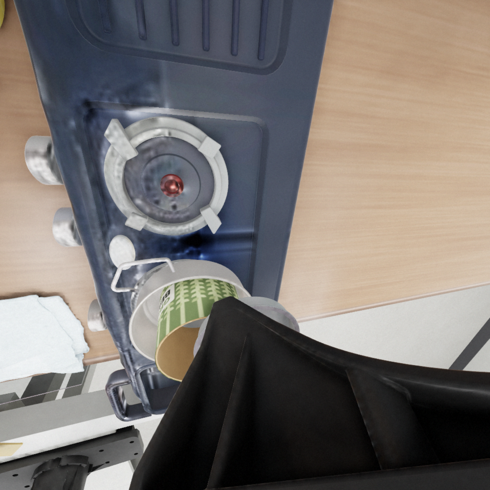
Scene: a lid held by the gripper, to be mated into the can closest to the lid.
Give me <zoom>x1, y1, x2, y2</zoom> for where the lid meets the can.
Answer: <zoom>90, 230, 350, 490</zoom>
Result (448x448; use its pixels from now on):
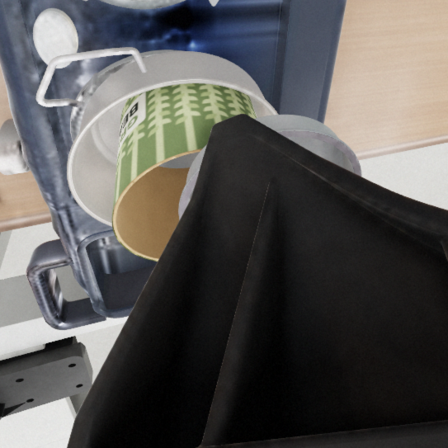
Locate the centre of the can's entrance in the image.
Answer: (201, 209)
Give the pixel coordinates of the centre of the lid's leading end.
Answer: (267, 175)
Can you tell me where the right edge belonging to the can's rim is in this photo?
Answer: (277, 185)
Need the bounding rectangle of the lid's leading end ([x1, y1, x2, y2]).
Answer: [185, 113, 343, 227]
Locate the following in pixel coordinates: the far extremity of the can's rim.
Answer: (215, 253)
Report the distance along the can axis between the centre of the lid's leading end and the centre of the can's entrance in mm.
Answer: 4.1 mm
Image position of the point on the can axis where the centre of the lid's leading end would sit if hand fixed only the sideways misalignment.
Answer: (202, 219)
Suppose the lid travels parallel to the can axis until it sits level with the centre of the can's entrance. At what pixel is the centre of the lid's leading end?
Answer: (264, 166)
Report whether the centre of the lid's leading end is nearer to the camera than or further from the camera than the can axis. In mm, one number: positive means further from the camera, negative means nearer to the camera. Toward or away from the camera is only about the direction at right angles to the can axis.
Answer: -12.5
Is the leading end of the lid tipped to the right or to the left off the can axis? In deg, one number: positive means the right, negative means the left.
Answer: 4
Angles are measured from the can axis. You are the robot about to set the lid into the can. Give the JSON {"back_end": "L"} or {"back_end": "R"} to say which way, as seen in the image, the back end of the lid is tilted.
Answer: {"back_end": "L"}
